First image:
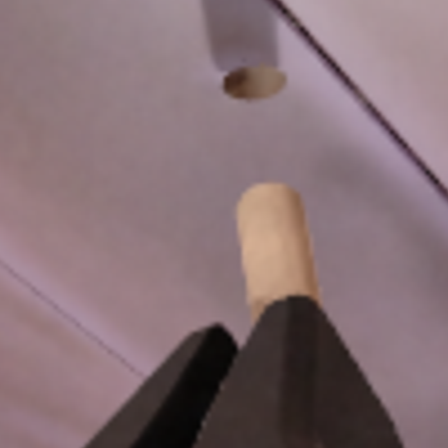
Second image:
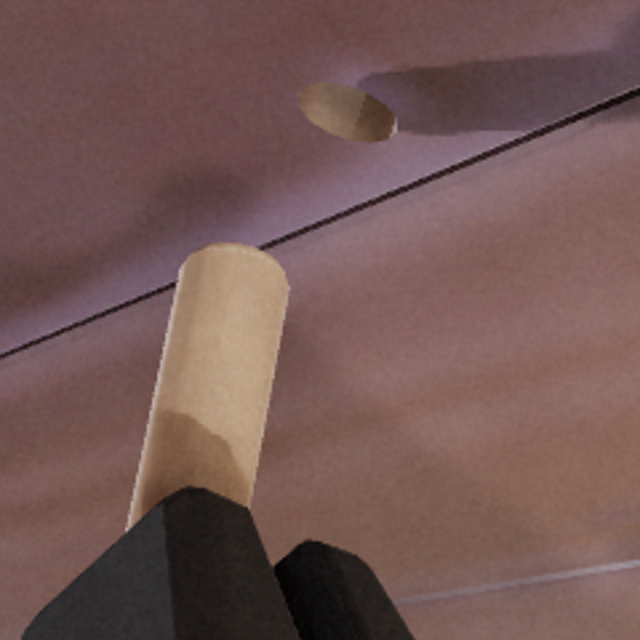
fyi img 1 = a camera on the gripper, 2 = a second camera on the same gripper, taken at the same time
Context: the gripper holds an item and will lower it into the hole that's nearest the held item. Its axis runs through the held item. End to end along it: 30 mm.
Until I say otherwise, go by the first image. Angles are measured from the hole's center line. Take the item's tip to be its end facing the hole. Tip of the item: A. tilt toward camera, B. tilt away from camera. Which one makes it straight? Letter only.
A
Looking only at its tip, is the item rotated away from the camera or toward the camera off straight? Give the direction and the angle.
Away from the camera, 9°
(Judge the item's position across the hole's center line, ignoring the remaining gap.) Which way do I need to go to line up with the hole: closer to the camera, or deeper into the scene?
Closer to the camera.
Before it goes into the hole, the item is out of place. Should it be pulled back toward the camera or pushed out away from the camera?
Pulled back
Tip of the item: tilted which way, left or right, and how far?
2° to the left
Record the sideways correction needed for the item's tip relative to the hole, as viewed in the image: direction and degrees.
Right, 2°
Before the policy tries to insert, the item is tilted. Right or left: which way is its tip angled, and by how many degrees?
Left, 2 degrees
